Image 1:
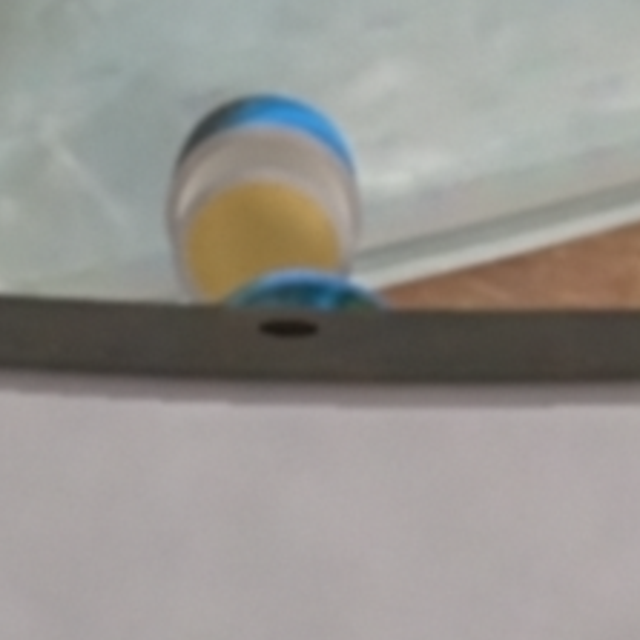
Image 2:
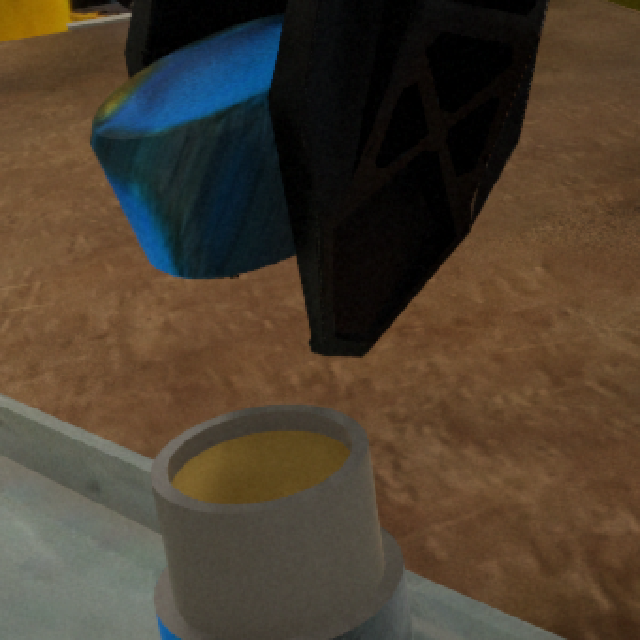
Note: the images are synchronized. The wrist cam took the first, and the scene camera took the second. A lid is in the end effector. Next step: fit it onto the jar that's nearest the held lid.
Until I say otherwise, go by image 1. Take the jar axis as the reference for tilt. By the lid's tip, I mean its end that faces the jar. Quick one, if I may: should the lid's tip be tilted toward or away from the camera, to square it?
Toward
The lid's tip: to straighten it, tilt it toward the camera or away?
Toward, by 16°.
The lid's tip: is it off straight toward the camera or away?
Away, by 16°.
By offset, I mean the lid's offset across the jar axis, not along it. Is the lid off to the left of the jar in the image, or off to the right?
It's off to the right.
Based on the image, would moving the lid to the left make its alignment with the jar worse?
No
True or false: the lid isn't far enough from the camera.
False
